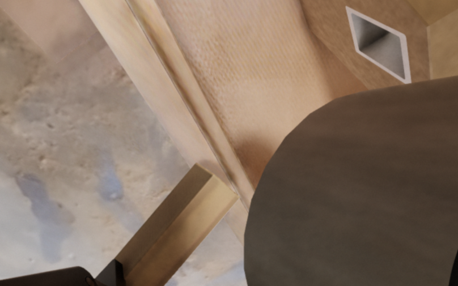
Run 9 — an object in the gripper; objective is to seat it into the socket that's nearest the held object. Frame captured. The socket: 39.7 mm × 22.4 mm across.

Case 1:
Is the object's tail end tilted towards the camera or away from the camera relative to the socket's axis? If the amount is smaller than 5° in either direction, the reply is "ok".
towards
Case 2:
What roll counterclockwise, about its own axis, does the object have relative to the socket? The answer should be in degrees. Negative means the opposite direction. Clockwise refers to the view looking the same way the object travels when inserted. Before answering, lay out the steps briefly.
Across its leading end, its midline runs from (204, 167) to (229, 189)
Matched to the socket, that would run from (206, 168) to (226, 187)
So it's rolled about 18° counterclockwise
Final answer: 18
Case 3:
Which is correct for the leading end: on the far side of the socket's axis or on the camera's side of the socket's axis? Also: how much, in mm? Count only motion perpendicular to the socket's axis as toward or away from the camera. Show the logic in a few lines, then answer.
Leading end at (216, 178), socket at (376, 44)
Gap along the axis ≈ 100.1 mm
Pushed straight in, it lands at (390, 78)
Its miss has a component of 4.2 px away from the camera
Scale that way ≈ 0.89 px/mm
Offset = 4.2 / 0.89 = 4.7 mm
Final answer: 4.7 mm to the far side
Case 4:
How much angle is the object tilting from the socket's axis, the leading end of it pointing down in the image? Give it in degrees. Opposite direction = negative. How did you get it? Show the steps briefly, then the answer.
Leading end at (216, 178)
50 mm back along its center line: (158, 246)
If it were straight, that would be at (143, 220)
The difference has a component of 28.1 px down in the image
At about 1.74 px/mm, that's 28.1 / 1.74 = 16.1 mm
Its tail end leans asin(16.1 / 50) = 19° that way, so its leading end points up in the image
Final answer: -19
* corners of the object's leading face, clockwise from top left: (196, 161), (214, 173), (241, 197), (219, 182)
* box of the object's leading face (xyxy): [196, 161, 241, 197]
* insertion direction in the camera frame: [0.85, -0.49, -0.20]
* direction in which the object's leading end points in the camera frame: [0.65, -0.76, -0.02]
